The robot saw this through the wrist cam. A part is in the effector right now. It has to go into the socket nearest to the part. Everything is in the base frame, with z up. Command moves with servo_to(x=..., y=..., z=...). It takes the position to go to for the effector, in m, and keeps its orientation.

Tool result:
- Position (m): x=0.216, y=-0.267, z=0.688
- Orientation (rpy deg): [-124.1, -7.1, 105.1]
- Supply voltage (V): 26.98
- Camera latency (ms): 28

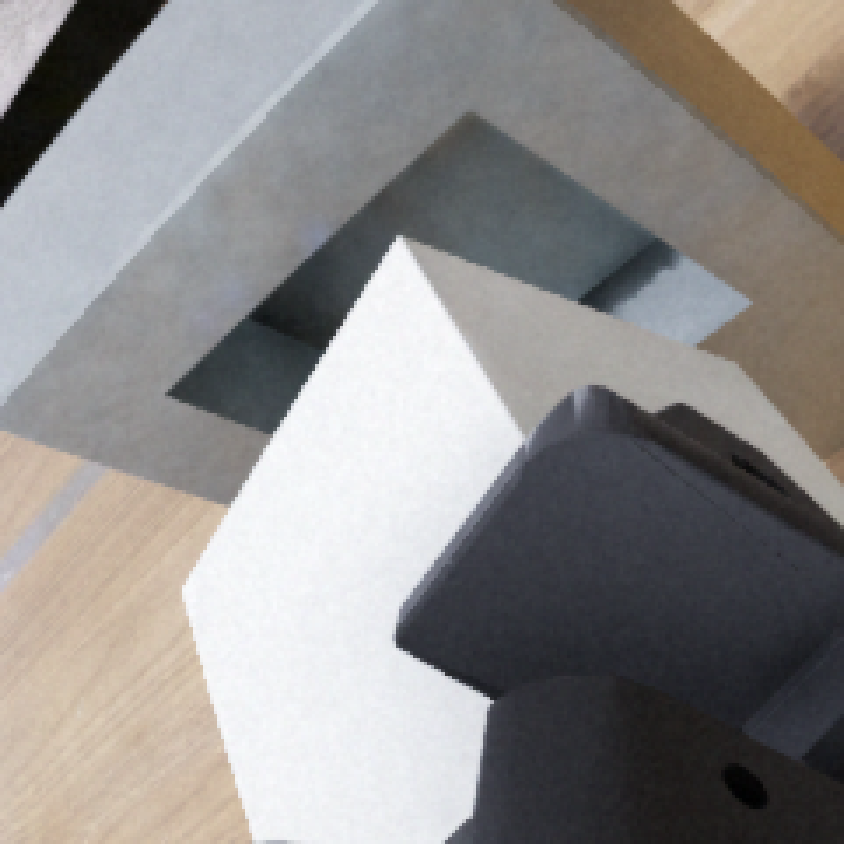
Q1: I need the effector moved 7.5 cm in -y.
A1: servo_to(x=0.216, y=-0.342, z=0.688)
